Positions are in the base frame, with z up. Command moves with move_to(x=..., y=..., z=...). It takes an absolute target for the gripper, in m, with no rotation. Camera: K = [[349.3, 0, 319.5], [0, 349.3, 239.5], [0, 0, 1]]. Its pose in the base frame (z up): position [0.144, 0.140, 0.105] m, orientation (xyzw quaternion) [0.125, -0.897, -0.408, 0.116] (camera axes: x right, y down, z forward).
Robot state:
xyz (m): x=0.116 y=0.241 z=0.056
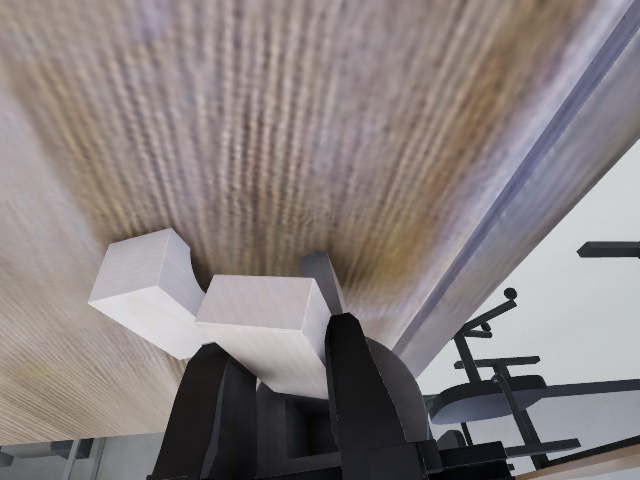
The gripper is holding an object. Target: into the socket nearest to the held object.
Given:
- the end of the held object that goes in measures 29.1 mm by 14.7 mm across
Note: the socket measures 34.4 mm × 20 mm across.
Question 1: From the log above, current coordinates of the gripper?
x=0.116 y=0.241 z=0.056
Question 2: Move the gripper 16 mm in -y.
move_to(x=0.116, y=0.225, z=0.056)
